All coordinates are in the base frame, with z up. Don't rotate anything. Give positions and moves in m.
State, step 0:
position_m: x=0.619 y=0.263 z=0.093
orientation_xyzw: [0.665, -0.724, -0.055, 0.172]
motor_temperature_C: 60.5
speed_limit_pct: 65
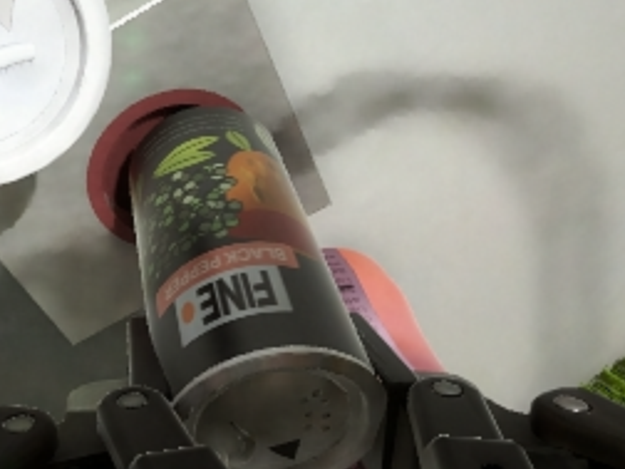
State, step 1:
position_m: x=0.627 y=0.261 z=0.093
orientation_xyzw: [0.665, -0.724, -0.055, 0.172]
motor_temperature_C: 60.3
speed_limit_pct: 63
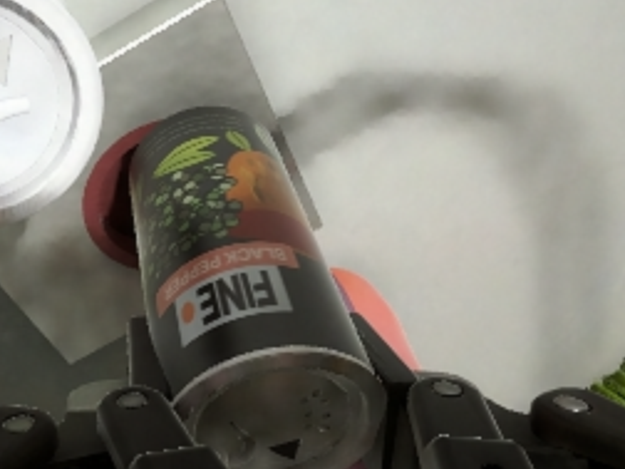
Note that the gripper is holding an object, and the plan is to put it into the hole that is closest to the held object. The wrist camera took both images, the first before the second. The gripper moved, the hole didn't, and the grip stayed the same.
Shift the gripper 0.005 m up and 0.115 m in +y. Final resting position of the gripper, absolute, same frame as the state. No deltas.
x=0.627 y=0.376 z=0.098

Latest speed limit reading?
63%
